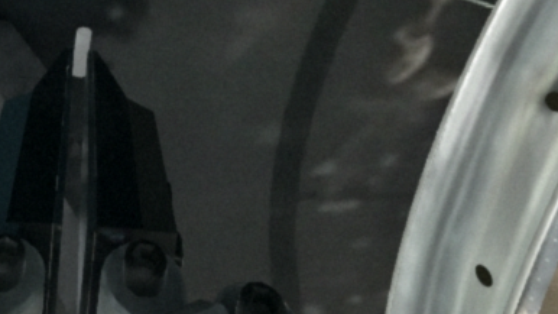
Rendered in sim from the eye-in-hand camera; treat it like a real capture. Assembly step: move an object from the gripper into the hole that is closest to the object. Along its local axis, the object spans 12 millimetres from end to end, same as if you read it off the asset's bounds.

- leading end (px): (78, 72)
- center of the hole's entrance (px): (66, 146)
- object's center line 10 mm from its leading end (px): (83, 39)
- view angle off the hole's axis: 47 degrees
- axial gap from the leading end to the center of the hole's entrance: 25.6 mm
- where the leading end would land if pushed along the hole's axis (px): (57, 150)
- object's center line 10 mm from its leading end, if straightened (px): (87, 39)
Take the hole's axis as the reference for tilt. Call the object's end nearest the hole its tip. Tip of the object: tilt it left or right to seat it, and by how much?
Left by 6°
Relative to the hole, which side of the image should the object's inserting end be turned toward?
Left
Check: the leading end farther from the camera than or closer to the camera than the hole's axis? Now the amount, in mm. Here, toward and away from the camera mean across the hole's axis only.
closer, 2.3 mm
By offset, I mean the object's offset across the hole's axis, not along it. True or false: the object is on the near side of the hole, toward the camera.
True
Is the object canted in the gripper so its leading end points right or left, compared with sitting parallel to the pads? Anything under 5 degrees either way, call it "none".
none
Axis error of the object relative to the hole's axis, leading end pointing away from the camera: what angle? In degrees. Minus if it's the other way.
3
